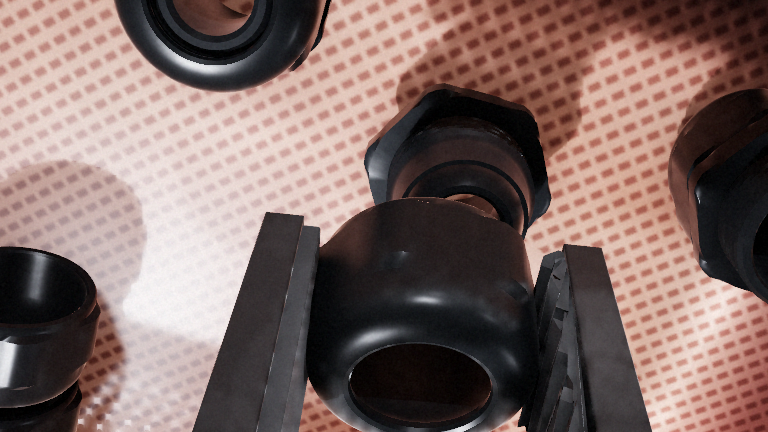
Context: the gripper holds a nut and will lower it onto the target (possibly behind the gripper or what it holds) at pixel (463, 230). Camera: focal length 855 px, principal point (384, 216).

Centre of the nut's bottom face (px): (424, 274)
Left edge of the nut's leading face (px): (322, 276)
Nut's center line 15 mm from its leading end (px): (422, 337)
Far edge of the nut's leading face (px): (432, 342)
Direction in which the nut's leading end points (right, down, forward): [0.06, -0.66, 0.75]
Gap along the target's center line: 18.4 mm
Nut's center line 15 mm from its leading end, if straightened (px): (425, 318)
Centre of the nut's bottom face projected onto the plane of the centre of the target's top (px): (424, 230)
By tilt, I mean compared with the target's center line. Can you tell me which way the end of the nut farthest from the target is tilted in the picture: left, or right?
Left
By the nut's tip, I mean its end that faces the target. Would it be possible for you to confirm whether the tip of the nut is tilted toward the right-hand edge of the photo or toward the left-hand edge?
It is tilted toward the right-hand edge.
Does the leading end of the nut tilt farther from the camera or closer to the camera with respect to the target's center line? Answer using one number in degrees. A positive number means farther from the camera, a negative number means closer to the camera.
-16
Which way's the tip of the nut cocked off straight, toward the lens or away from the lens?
Toward
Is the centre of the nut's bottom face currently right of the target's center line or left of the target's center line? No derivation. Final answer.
Left
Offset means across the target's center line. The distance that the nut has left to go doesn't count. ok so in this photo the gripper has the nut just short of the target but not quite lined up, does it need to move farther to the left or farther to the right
farther to the right
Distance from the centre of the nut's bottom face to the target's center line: 7.9 mm
